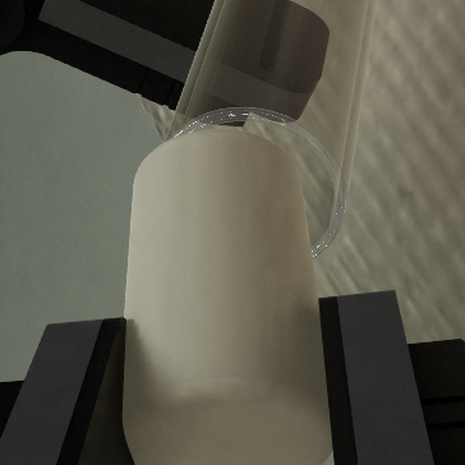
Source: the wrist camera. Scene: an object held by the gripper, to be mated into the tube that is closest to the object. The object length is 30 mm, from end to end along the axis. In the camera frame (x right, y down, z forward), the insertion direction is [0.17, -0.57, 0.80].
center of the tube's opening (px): [248, 198]
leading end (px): [216, 178]
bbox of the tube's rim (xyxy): [163, 124, 333, 269]
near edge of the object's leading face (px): [237, 124]
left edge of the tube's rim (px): [164, 175]
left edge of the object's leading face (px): [133, 171]
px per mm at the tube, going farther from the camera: 8.2
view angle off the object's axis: 51°
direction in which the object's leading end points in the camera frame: [-0.02, -0.81, 0.59]
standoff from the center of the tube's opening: 4.0 mm
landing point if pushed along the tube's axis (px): [222, 157]

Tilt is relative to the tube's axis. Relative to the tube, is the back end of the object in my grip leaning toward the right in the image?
Yes

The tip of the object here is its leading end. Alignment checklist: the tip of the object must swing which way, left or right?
right

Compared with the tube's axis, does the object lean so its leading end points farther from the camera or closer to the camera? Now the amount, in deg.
16° closer

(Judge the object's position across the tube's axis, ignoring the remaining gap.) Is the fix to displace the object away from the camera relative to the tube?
Yes

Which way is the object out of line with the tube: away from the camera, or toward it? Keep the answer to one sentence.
It is out of line toward the camera.

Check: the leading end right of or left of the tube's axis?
left

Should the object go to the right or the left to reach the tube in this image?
The right
